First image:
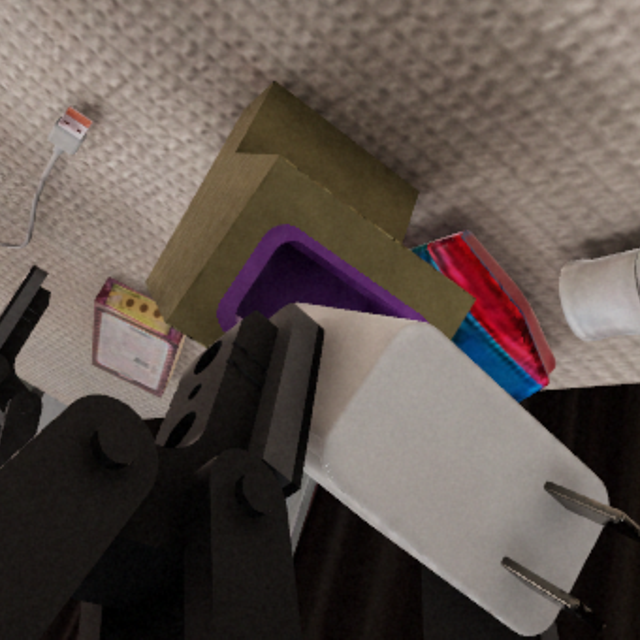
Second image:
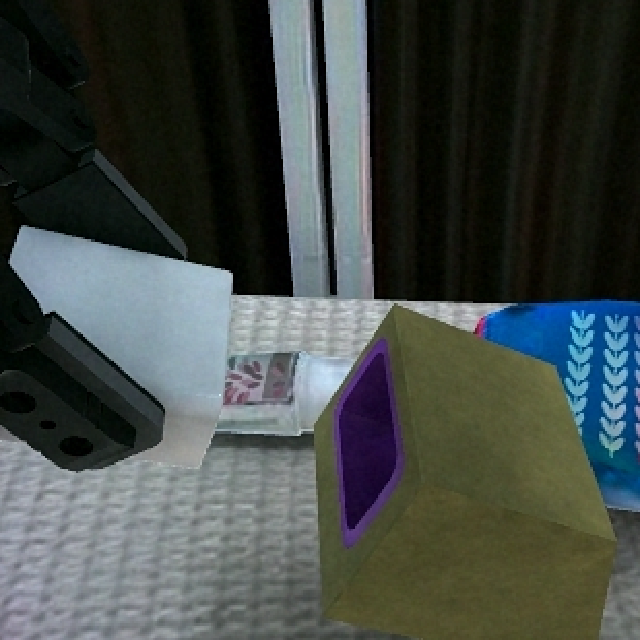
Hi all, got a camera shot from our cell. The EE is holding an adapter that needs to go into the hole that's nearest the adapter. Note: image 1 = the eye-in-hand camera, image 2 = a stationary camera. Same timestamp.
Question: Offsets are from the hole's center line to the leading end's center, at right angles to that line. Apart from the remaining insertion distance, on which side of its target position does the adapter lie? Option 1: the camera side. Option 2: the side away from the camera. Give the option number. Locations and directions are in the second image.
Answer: 1

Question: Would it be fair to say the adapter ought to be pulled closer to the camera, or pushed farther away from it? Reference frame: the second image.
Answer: pushed

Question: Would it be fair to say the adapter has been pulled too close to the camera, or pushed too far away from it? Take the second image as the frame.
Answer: pulled

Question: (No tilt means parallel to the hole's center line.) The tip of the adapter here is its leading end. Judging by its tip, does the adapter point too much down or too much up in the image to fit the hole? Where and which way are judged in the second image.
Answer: up

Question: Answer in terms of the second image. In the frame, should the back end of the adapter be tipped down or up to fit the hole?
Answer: up

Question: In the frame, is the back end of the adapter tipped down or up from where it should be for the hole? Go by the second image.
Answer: down

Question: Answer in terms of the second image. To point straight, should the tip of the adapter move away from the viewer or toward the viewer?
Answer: away

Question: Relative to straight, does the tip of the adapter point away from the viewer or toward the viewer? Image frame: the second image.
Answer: toward

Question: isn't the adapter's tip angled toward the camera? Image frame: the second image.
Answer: yes

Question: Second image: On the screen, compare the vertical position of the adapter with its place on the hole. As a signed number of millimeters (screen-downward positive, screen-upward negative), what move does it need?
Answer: +5.5 mm

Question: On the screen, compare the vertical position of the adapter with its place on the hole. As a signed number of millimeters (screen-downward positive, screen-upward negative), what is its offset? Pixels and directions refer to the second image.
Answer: -5.5 mm
